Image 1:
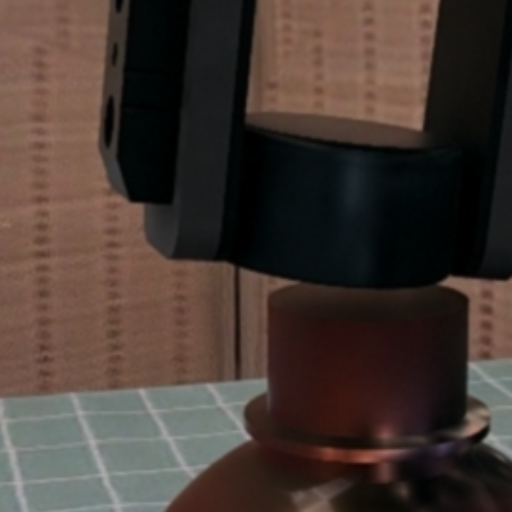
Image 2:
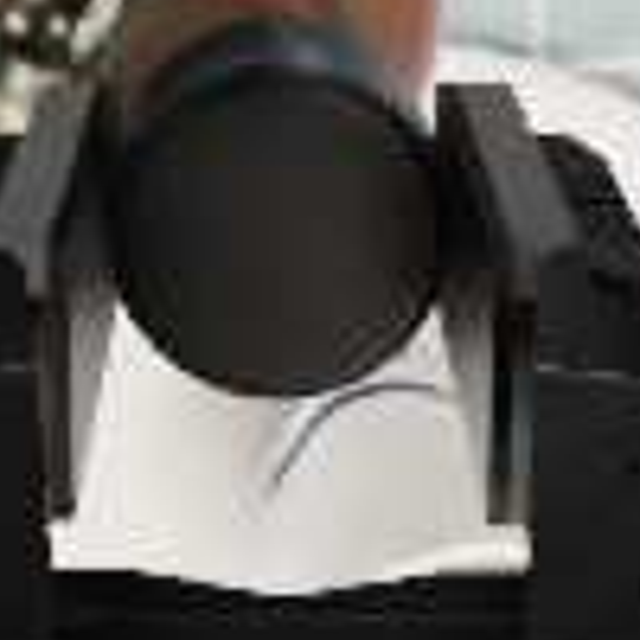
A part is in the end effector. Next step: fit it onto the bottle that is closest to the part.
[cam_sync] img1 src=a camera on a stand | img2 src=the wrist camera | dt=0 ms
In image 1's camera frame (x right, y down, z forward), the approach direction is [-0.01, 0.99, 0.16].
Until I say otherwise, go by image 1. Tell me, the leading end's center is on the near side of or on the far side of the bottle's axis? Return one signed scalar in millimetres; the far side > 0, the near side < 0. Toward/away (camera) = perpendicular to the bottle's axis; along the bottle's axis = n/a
2.0
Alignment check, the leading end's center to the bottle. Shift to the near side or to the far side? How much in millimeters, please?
2.0 mm to the near side
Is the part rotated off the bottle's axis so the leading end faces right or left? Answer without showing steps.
left
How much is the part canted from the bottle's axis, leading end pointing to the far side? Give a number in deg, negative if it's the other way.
0
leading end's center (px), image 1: (327, 259)
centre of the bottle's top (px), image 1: (368, 297)
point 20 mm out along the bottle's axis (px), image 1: (370, 137)
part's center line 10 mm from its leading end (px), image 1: (337, 180)
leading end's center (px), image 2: (275, 173)
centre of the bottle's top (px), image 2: (226, 123)
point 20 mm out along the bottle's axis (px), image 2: (248, 207)
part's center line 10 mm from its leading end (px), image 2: (277, 212)
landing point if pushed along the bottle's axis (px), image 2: (269, 156)
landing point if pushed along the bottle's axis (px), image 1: (327, 293)
